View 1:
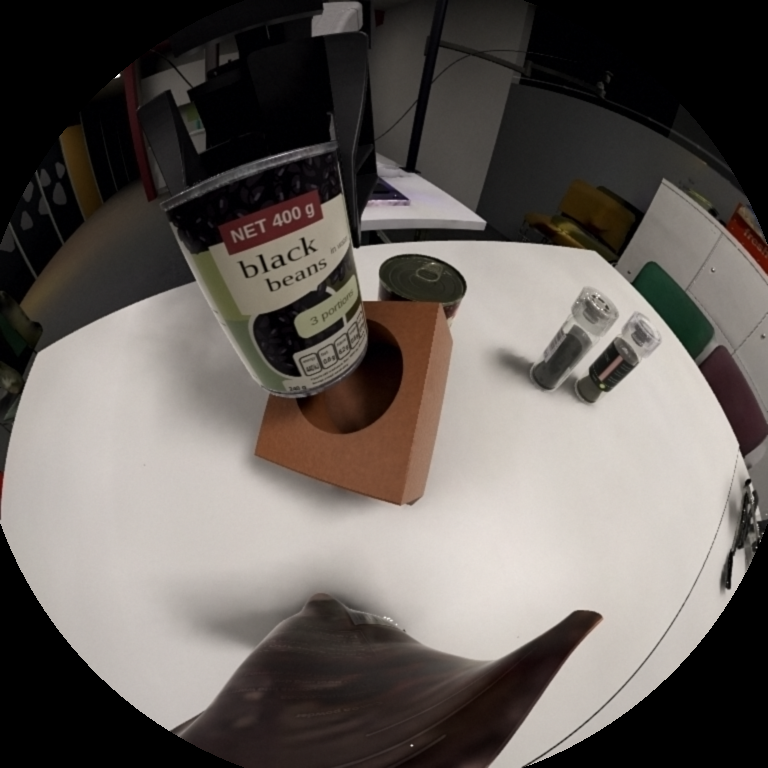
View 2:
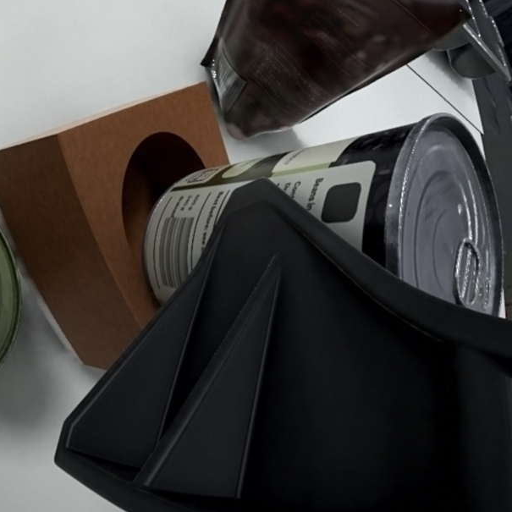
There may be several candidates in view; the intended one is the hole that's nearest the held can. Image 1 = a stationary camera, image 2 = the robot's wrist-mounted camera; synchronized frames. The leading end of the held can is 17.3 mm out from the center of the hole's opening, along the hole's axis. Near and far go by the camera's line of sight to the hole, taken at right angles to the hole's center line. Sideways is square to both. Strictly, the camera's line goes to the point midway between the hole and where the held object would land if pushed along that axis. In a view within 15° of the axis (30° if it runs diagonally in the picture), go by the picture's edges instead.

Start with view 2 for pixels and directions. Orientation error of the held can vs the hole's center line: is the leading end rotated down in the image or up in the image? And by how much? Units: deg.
up, 3°

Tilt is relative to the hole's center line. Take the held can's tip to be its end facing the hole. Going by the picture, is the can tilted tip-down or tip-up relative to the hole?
tip-up

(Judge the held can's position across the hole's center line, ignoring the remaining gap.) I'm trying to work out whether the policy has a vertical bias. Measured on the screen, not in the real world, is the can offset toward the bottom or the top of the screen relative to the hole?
Bottom

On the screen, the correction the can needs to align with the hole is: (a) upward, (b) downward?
(a) upward

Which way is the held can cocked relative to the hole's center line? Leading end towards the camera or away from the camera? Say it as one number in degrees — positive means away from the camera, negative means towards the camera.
25

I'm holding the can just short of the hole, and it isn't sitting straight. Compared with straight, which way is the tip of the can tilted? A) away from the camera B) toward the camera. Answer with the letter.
A
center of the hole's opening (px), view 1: [343, 372]
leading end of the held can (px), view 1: [308, 348]
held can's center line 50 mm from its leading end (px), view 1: [280, 276]
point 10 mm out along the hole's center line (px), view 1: [335, 367]
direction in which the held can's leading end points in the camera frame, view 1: [0.10, 0.62, 0.78]
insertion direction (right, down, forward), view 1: [0.34, 0.28, 0.90]
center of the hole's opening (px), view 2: [178, 213]
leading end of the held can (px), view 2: [217, 253]
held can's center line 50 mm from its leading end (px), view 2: [303, 258]
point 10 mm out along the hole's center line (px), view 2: [196, 211]
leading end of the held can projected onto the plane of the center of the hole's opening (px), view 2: [184, 255]
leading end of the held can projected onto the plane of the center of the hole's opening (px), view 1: [323, 358]
